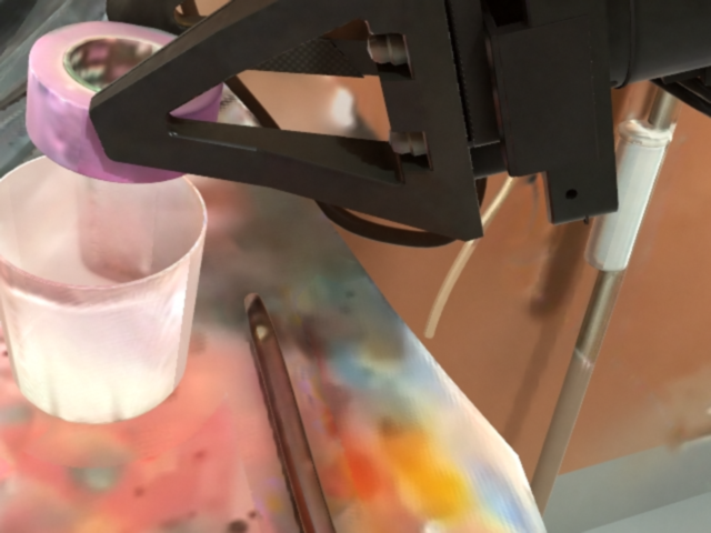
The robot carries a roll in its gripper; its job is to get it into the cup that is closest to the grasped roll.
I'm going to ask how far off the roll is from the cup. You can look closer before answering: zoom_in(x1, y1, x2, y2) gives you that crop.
zoom_in(0, 30, 390, 420)
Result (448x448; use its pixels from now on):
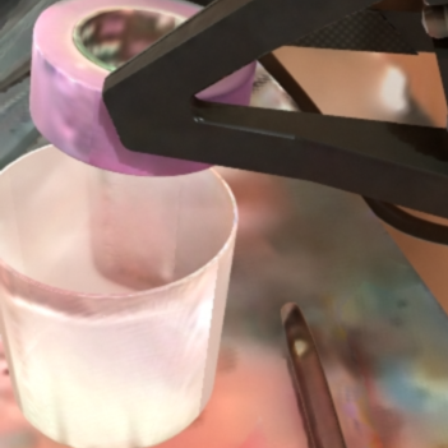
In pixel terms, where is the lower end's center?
(139, 116)
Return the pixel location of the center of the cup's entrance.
(110, 210)
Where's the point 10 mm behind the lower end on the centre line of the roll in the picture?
(144, 73)
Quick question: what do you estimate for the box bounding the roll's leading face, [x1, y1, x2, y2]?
[29, 61, 244, 177]
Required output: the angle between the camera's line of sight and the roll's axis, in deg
58
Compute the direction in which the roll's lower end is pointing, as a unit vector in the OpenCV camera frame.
[-0.23, 0.77, 0.60]
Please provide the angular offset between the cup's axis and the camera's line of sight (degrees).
51
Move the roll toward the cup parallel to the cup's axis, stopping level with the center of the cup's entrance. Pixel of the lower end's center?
(140, 216)
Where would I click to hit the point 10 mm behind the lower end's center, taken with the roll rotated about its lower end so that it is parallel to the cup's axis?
(139, 74)
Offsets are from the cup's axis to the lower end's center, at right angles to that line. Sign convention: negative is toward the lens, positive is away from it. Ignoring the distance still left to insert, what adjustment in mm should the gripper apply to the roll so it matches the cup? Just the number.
2.3
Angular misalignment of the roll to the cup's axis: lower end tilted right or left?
Left
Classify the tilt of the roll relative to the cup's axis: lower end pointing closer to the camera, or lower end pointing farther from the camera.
Closer
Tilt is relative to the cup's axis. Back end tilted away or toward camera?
away
